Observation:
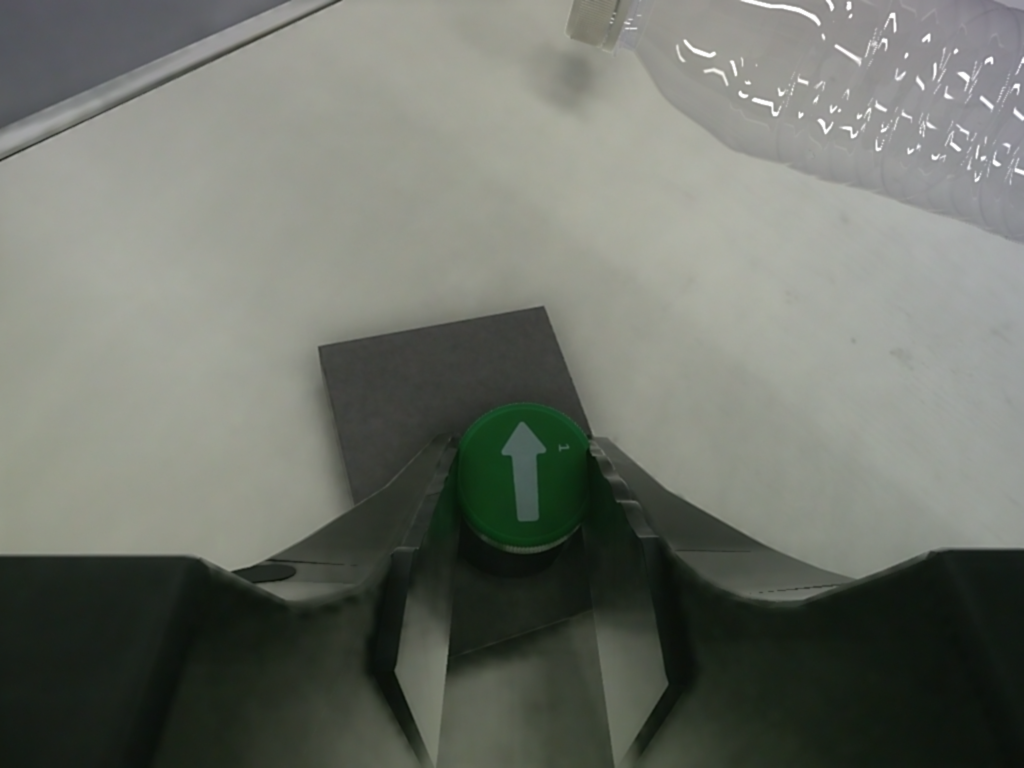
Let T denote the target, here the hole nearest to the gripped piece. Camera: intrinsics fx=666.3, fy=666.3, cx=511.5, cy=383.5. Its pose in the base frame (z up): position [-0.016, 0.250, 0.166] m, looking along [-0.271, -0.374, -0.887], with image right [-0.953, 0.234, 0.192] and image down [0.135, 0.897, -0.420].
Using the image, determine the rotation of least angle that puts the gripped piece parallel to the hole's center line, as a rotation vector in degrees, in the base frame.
[4, -12, 0]
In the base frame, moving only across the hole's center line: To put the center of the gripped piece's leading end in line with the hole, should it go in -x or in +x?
+x
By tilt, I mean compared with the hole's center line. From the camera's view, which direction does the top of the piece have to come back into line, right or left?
Right
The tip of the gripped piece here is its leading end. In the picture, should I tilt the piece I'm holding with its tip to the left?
Yes
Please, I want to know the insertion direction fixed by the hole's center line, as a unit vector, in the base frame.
[0.00, 0.00, -1.00]
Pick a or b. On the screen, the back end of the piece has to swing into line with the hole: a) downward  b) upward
b
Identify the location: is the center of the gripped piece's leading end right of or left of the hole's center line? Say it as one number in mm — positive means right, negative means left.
1.0
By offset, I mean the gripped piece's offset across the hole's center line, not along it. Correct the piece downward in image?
Yes
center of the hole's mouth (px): [510, 507]
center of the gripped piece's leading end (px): [523, 482]
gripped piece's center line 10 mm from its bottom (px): [524, 474]
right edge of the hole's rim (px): [577, 510]
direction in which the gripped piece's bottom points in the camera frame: [-0.01, 0.32, 0.95]
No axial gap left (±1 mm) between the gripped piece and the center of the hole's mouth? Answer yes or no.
no
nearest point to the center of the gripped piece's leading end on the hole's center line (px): [519, 495]
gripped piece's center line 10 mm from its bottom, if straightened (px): [533, 468]
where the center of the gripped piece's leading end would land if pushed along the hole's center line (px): [514, 495]
